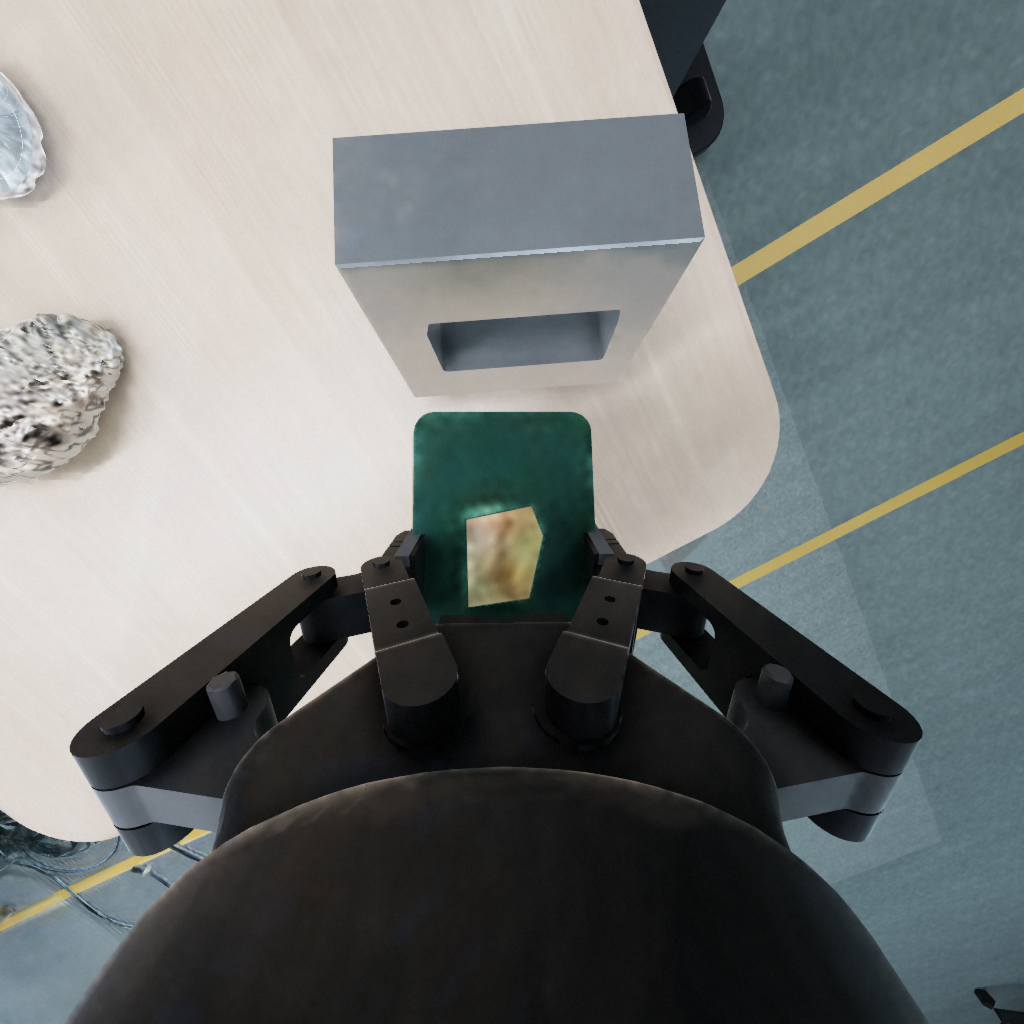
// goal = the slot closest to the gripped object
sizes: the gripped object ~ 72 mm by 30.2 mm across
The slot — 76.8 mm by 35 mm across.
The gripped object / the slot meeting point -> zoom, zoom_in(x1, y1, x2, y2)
zoom_in(270, 240, 700, 670)
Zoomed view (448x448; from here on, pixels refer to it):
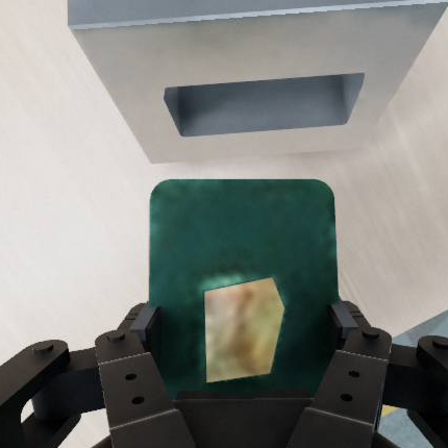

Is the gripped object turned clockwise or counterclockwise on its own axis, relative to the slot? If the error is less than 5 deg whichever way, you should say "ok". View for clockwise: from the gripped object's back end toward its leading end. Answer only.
ok

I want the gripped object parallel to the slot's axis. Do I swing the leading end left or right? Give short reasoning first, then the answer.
Leading end at x=241, y=189
50 mm back along its center line: x=243, y=310
If it were straight, that would be at x=251, y=310
The difference has a component of 8.2 px left
At about 2.52 px/mm, that's 8.2 / 2.52 = 3.3 mm
Its back end leans asin(3.3 / 50) = 4° that way, so its leading end points right
Answer: Left

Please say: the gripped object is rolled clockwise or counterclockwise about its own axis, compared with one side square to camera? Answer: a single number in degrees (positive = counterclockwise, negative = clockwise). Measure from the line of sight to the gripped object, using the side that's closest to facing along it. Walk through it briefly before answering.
Across its leading end, its midline runs from x=165, y=190 to x=317, y=188
Square to the camera, that would run from x=165, y=190 to x=317, y=189
So it's rolled about 0°
Answer: 0

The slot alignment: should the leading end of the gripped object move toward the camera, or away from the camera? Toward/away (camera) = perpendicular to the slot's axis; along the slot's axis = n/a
Toward

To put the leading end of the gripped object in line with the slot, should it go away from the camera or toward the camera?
Toward

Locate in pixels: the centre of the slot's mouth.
x=263, y=108

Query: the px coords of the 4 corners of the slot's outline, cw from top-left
x=159, y=87, x=369, y=72, x=345, y=124, x=178, y=137

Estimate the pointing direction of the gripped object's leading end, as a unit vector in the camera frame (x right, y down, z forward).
[-0.02, -0.99, 0.13]

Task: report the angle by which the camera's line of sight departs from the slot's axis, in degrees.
58

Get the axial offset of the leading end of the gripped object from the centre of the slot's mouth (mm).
31.6

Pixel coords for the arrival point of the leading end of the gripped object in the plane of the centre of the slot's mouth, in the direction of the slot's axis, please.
x=235, y=118

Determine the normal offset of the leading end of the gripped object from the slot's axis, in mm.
12.9
